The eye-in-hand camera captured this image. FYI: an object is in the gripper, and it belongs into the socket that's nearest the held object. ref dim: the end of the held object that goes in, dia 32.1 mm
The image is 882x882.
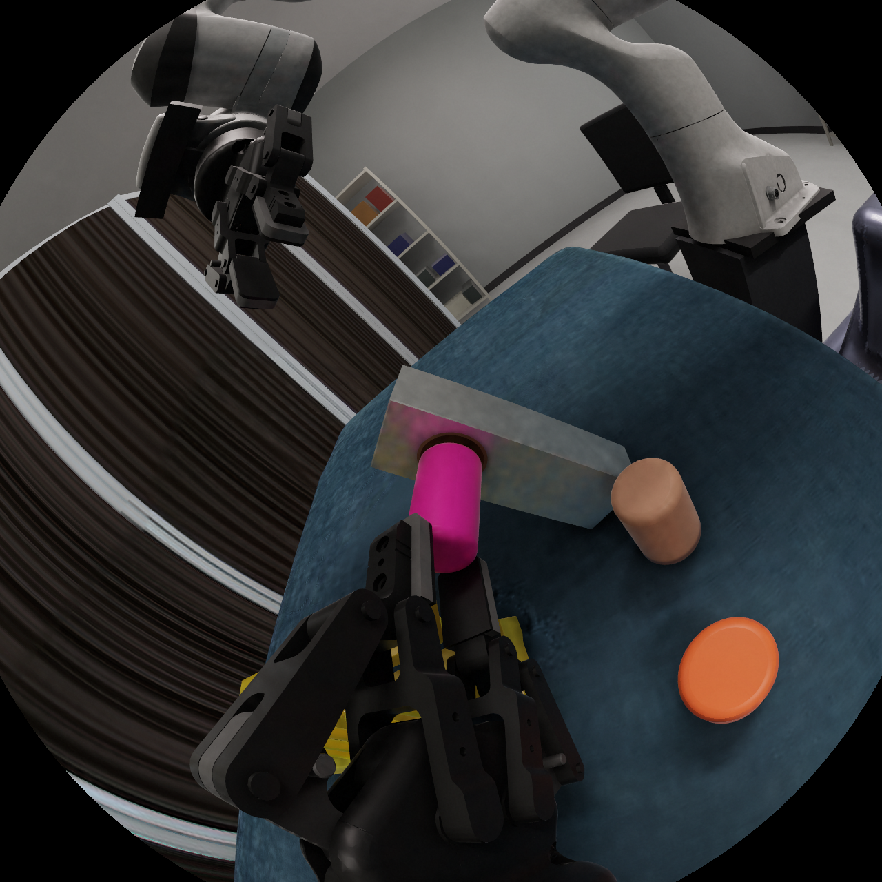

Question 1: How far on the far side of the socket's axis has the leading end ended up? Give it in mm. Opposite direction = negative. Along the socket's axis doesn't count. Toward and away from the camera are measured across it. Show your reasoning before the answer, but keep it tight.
Leading end at (450, 467), socket at (451, 459)
Gap along the axis ≈ 7.6 mm
Pushed straight in, it lands at (451, 457)
Its miss has a component of 2.3 px to the near side
Scale that way ≈ 1.38 px/mm
Offset = 2.3 / 1.38 = 1.7 mm
=> -1.7
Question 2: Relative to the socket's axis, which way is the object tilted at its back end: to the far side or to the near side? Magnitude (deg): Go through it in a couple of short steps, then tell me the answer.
If it were straight, the object would be seen about 46° from end-on
It's seen about 41° from end-on
Its back end leans 46 - 41 = 5° to the near side, so its leading end points to the far side
=> Near side, 5°
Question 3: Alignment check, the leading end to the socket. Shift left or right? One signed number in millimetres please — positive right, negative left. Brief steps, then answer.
Leading end at (450, 467), socket at (451, 459)
Gap along the axis ≈ 7.6 mm
Pushed straight in, it lands at (451, 457)
Its miss has a component of 1.0 px left
Scale that way ≈ 1.93 px/mm
Offset = 1.0 / 1.93 = 0.5 mm
=> 0.5
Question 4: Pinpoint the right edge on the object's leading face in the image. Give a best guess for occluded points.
(481, 470)
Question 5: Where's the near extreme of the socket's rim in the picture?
(454, 435)
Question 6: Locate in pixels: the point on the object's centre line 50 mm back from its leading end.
(444, 549)
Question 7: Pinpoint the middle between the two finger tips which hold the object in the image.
(435, 560)
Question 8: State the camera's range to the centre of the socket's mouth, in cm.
17.9 cm
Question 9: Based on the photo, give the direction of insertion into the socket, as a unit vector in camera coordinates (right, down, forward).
[0.09, -0.66, 0.75]
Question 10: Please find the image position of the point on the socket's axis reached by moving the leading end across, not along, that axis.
(450, 469)
